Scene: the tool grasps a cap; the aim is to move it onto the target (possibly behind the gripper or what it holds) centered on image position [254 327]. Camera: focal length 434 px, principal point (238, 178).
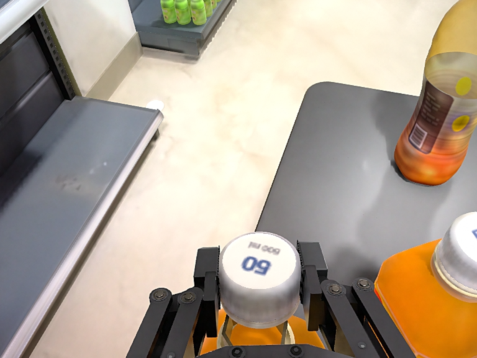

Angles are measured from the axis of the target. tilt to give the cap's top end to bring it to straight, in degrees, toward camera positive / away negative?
+13°

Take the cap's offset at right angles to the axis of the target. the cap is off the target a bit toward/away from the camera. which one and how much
away, 12 mm

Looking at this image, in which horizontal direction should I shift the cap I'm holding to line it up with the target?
To the left.

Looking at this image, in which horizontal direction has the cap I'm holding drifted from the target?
To the right.

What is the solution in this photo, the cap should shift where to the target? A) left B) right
A
